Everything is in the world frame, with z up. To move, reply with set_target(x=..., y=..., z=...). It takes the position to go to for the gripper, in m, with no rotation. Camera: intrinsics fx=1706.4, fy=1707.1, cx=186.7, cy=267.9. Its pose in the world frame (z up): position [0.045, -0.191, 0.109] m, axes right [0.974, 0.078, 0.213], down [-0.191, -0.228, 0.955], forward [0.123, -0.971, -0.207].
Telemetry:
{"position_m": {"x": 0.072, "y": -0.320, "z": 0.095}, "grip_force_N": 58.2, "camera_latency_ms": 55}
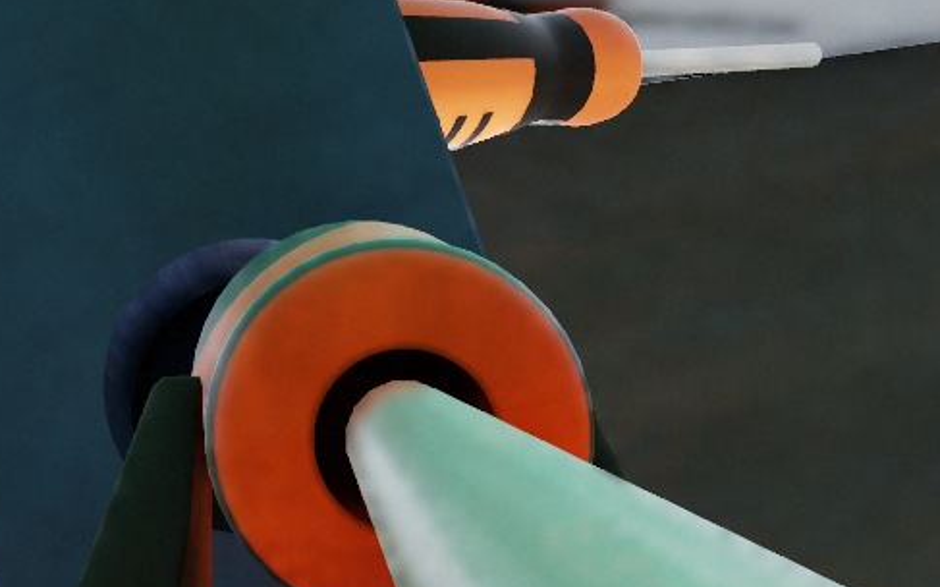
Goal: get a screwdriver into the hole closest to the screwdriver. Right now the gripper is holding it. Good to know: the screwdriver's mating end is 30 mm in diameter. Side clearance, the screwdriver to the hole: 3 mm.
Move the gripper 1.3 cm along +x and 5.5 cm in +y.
set_target(x=0.085, y=-0.265, z=0.095)
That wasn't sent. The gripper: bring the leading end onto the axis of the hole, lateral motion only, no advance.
set_target(x=0.061, y=-0.322, z=0.093)
